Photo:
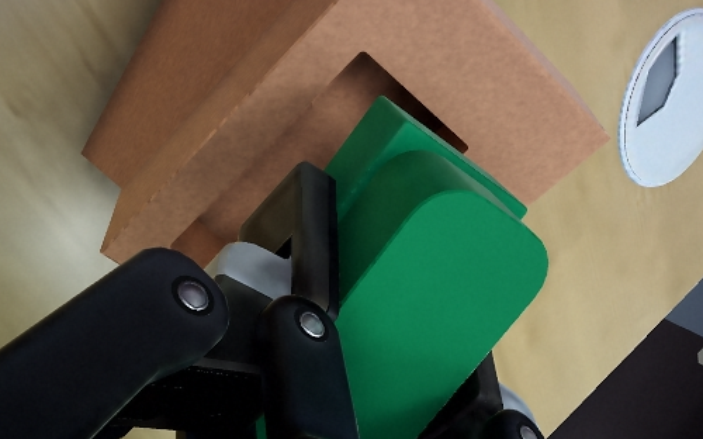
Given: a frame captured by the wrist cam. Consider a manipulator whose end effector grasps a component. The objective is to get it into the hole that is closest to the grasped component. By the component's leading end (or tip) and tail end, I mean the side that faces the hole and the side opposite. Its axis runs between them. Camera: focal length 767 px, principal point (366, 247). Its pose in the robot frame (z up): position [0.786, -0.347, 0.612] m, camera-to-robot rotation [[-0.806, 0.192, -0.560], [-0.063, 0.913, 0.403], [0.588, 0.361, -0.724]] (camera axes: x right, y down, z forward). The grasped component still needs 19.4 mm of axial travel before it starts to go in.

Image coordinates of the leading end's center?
(346, 257)
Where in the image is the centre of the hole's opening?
(315, 198)
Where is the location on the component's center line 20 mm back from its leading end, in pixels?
(368, 303)
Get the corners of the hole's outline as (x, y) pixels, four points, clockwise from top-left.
(362, 49), (470, 147), (277, 318), (168, 247)
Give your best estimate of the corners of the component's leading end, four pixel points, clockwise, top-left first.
(380, 92), (493, 177), (318, 397), (199, 338)
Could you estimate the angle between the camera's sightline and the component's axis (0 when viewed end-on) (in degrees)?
28.0
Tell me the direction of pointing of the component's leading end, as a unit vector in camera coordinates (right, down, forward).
[-0.22, -0.41, 0.88]
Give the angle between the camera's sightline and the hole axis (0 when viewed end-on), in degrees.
31.9
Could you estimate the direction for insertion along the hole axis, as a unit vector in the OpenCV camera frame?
[-0.08, -0.58, 0.81]
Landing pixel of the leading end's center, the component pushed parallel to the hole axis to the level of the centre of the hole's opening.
(341, 207)
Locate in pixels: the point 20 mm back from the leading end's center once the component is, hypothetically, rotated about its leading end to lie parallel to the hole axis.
(352, 320)
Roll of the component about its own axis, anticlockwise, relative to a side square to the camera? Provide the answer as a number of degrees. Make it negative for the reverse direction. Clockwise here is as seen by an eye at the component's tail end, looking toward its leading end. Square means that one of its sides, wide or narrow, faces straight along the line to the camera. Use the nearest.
30.1
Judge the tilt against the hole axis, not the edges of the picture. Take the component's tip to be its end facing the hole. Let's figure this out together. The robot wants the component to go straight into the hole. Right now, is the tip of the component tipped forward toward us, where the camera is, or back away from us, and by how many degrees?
Back away from us, 10.2 degrees.
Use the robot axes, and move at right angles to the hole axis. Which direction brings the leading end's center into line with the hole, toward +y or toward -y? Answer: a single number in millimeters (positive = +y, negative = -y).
-2.2
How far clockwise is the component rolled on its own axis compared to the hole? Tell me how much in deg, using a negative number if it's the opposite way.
-5.1
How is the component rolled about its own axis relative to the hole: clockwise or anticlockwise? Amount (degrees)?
5.1° anticlockwise
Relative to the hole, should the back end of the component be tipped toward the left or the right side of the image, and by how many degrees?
Toward the left side, 8.8 degrees
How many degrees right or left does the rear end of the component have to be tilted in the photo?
8.8° left.
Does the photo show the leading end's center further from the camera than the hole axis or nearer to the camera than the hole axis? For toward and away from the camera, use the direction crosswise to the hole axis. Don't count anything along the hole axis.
further
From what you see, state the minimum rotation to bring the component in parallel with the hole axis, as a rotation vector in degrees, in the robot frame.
[-10, 8, 4]
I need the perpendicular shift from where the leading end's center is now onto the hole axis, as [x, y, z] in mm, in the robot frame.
[5.5, -2.2, -2.7]
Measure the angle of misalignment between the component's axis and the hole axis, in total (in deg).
13.4
